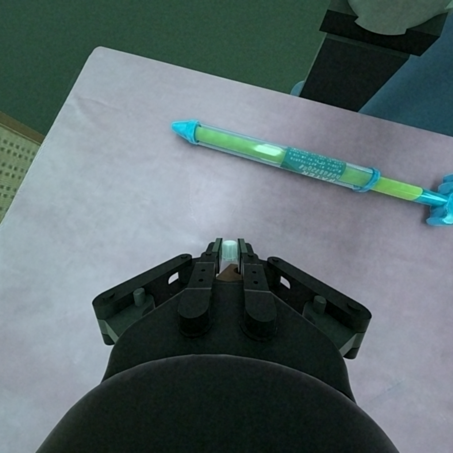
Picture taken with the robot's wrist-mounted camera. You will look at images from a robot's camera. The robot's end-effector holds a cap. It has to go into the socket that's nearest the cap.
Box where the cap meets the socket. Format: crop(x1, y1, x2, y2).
crop(180, 220, 280, 320)
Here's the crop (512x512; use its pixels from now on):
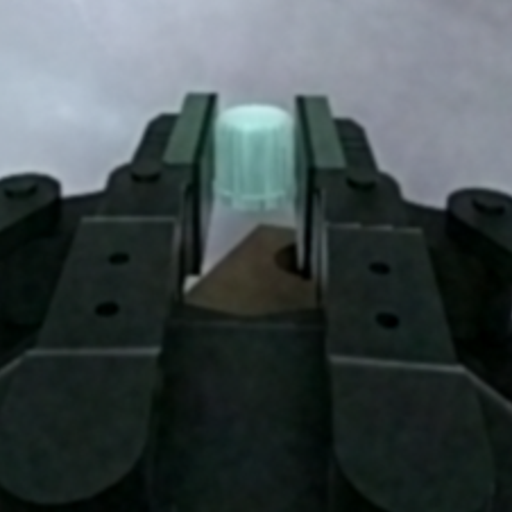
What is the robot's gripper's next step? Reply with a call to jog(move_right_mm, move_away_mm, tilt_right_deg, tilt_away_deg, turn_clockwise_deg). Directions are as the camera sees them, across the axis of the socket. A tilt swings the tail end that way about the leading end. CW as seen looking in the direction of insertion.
jog(12.2, 3.3, -2, 4, 0)
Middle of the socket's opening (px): (316, 257)
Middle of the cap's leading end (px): (255, 193)
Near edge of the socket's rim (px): (318, 277)
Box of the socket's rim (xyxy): [272, 240, 359, 277]
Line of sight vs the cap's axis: 67°
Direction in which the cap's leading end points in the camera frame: [0.02, 0.98, 0.18]
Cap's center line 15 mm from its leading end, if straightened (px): (251, 122)
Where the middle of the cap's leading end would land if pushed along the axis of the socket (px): (258, 265)
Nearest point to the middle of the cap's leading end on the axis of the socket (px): (313, 186)
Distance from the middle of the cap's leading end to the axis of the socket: 12.7 mm
